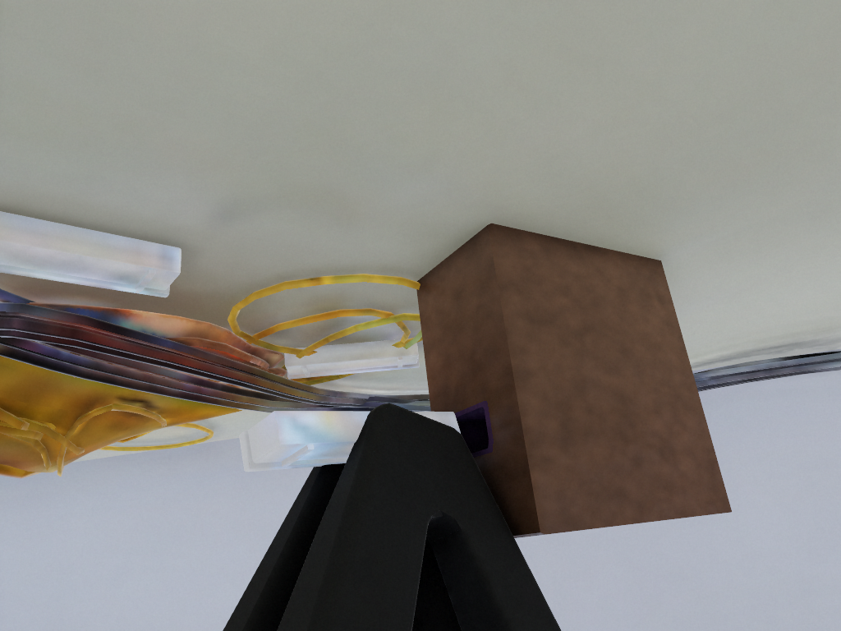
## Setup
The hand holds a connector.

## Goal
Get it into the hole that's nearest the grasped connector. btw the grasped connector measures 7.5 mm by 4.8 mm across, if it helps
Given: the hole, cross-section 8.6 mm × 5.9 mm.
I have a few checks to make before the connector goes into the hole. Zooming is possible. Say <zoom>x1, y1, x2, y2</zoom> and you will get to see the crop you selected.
<zoom>180, 240, 530, 590</zoom>
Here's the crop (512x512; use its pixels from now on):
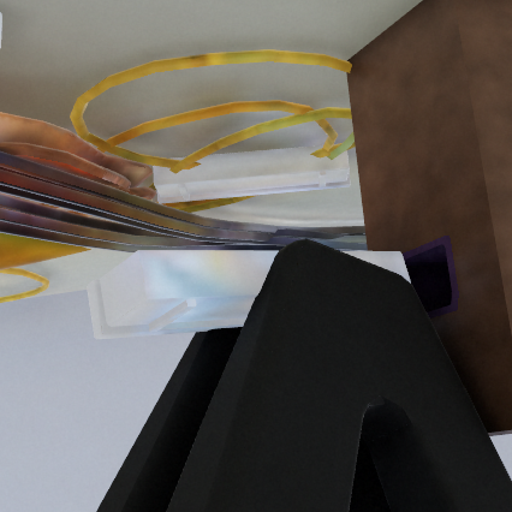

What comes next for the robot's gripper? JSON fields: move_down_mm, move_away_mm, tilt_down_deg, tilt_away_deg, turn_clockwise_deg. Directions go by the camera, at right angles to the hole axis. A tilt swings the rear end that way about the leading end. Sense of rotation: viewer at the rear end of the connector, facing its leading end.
{"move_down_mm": -0.3, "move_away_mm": -4.5, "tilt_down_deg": -1, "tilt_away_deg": 13, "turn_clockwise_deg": 9}

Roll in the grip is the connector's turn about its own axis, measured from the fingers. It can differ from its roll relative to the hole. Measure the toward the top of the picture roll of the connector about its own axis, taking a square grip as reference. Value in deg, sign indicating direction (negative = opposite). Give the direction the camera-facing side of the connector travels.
-1

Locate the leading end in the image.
(387, 285)

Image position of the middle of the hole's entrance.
(423, 282)

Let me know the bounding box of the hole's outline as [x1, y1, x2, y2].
[396, 243, 453, 319]

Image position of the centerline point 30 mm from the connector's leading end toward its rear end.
(132, 294)

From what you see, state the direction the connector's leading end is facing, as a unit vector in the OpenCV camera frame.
[0.71, 0.11, 0.70]

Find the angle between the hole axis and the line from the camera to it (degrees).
54°

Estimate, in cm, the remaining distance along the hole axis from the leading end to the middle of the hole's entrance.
0.13 cm

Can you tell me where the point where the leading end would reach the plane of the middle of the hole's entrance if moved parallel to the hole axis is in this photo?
(397, 285)

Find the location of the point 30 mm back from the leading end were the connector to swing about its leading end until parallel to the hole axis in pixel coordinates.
(97, 287)
